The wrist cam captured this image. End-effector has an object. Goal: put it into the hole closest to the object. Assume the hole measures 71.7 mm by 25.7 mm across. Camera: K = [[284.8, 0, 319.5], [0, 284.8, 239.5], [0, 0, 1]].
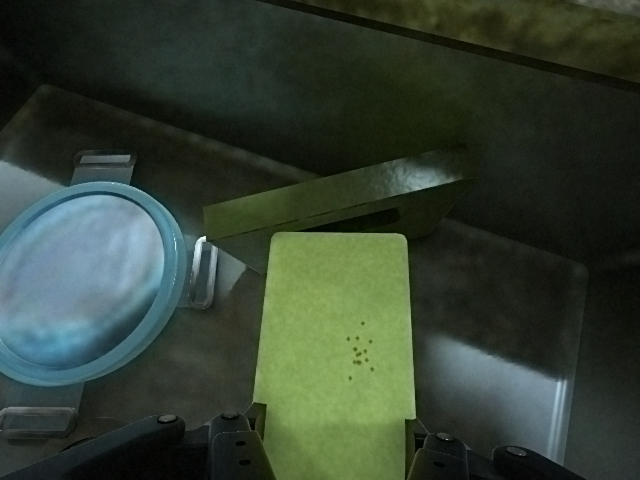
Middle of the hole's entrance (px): (342, 228)
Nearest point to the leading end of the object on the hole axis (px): (345, 241)
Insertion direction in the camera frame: [-0.21, -0.93, 0.31]
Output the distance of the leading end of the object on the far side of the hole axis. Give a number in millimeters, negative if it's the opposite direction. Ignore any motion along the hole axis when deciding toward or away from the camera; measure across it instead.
-12.2
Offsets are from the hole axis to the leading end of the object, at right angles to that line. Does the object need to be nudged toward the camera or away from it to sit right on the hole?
Away from it
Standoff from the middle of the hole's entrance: 8.5 mm
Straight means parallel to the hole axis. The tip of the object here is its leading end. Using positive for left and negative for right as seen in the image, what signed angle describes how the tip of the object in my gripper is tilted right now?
-15°
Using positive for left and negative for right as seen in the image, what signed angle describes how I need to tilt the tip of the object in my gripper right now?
15°
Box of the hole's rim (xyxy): [276, 204, 407, 248]
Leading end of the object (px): (338, 237)
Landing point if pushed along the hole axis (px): (334, 222)
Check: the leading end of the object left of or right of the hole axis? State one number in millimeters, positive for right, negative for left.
-3.4
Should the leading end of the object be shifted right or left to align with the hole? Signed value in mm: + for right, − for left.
3.4
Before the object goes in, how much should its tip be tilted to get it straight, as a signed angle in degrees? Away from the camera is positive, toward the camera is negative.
-3°
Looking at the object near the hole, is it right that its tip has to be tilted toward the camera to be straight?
Yes
